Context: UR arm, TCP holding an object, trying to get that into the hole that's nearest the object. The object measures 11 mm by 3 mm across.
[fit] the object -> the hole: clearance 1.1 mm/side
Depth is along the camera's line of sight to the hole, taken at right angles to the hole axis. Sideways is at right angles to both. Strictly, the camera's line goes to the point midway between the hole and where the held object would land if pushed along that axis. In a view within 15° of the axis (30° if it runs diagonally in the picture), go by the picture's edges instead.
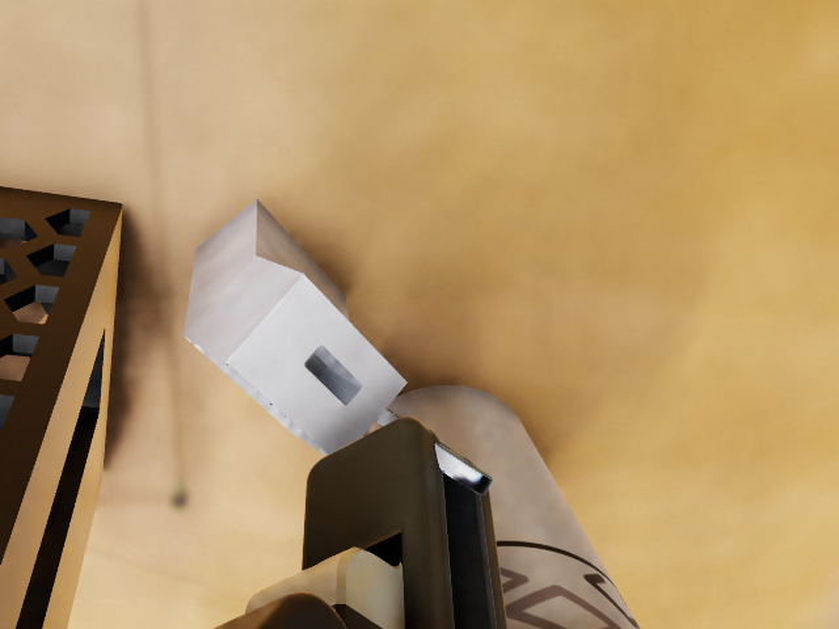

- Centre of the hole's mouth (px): (333, 375)
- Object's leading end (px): (392, 420)
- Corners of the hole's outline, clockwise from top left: (321, 343), (363, 385), (346, 406), (302, 364)
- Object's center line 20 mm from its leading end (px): (461, 470)
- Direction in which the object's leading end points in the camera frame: [-0.55, -0.29, 0.79]
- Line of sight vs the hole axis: 32°
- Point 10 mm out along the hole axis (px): (359, 389)
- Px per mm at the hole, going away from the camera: 4.5
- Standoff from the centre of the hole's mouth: 26 mm
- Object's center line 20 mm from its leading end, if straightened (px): (460, 459)
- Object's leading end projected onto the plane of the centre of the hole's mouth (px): (320, 380)

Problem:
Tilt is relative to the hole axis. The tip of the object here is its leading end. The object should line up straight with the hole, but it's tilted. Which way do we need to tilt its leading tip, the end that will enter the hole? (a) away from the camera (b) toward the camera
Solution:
a

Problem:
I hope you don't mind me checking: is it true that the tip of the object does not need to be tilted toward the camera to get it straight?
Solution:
Yes

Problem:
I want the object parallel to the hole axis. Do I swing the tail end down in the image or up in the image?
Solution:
Up

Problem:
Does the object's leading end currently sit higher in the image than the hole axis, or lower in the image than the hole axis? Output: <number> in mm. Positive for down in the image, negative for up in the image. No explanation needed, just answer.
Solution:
+2

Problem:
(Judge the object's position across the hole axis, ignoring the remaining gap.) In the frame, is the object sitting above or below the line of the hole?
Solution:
Below

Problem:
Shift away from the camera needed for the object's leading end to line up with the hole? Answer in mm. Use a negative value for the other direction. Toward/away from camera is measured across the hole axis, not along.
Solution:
+2

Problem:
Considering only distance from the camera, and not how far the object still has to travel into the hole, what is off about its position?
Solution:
It is too close to the camera

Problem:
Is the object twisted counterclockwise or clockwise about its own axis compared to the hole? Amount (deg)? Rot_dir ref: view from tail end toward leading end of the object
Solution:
Counterclockwise, 11°

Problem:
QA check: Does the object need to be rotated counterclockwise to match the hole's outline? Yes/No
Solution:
No
